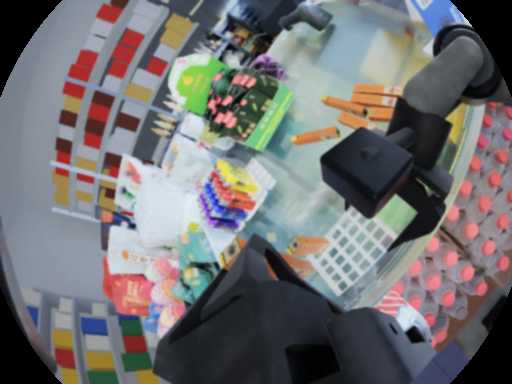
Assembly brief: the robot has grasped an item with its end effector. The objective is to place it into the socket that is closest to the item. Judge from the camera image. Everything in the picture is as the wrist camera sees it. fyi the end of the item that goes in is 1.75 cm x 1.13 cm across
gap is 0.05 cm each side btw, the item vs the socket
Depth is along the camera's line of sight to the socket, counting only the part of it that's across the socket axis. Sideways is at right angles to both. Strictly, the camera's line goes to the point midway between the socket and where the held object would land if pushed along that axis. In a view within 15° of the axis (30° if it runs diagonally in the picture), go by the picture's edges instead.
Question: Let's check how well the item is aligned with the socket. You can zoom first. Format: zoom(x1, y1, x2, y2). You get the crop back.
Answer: zoom(240, 190, 370, 320)
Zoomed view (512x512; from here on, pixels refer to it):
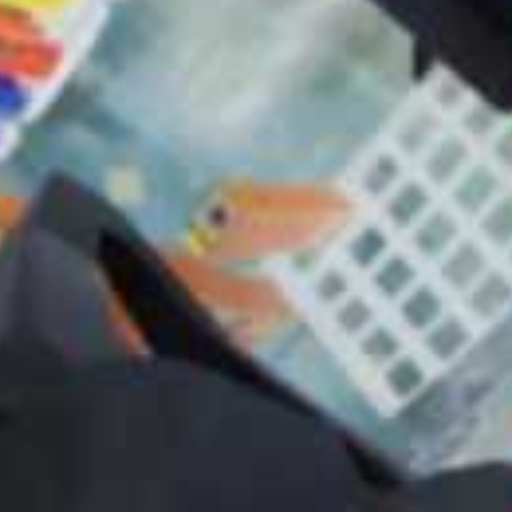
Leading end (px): (252, 323)
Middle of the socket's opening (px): (382, 280)
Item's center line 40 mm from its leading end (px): (139, 297)
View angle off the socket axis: 22 degrees
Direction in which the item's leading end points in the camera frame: [0.69, 0.43, 0.58]
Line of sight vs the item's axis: 31 degrees
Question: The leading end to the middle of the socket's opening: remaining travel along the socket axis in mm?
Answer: Can't tell exactly from this far: roughly 75 to 100 mm. A closer look would settle it.
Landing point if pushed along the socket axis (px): (388, 287)
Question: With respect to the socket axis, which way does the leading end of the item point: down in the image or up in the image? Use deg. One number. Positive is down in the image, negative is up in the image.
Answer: 13
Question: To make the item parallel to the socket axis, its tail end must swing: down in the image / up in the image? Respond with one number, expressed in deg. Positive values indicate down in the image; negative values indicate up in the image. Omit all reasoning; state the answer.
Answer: 13
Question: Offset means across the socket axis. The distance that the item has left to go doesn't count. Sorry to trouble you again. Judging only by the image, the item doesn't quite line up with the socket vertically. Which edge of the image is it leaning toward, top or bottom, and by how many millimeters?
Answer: Bottom, 3 mm
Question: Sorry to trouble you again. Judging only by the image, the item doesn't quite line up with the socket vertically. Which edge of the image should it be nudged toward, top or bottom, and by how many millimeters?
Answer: Top, 3 mm
